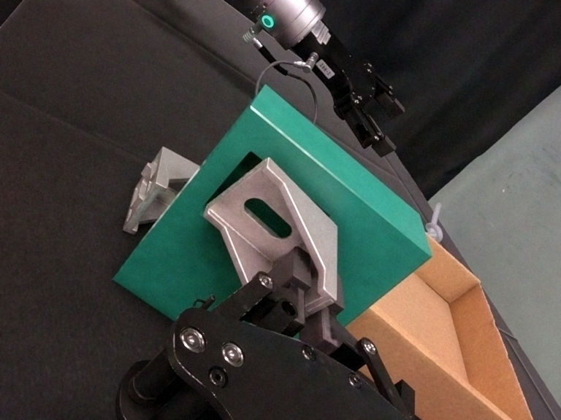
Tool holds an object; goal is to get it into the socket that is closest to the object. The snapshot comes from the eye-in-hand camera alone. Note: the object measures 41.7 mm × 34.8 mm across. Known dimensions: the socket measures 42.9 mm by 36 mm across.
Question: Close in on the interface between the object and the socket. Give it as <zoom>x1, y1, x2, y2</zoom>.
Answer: <zoom>110, 60, 400, 350</zoom>
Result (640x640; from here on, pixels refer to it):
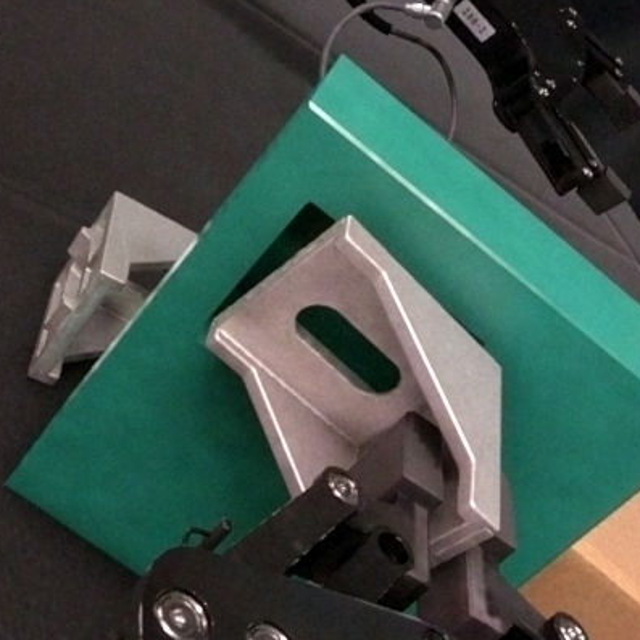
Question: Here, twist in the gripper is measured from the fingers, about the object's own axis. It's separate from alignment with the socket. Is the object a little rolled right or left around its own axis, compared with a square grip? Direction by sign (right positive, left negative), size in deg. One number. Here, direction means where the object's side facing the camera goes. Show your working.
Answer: Across its leading end, its midline runs from [288, 272] to [428, 399]
Square in the fingers, that would run from [279, 281] to [438, 392]
So it's rolled about 8° right
Answer: +8
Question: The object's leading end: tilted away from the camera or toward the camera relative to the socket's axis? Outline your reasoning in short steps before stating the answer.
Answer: If it were straight, the object would be seen about 28° from end-on
It's seen about 37° from end-on
Its tail end leans 37 - 28 = 9° away from the camera, so its leading end points toward the camera
Answer: Toward
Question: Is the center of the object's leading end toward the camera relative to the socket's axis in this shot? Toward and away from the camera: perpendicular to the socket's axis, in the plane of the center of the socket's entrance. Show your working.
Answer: Leading end at [361, 338], socket at [341, 343]
Gap along the axis ≈ 3.2 mm
Pushed straight in, it lands at [363, 330]
Its miss has a component of 18.9 px toward the camera
Scale that way ≈ 4.84 px/mm
Offset = 18.9 / 4.84 = 3.9 mm
Answer: Yes
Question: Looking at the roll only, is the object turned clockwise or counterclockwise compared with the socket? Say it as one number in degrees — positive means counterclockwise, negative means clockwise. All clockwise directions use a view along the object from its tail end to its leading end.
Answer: -8
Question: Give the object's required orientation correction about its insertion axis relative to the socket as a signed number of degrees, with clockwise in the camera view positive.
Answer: -8°
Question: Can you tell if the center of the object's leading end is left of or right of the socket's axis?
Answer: Right
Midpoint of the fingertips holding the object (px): [423, 469]
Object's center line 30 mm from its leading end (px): [335, 453]
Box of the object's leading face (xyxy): [273, 259, 444, 409]
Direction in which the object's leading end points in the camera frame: [0.12, -0.59, 0.80]
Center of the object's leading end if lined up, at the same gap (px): [339, 351]
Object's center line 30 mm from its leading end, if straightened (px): [335, 428]
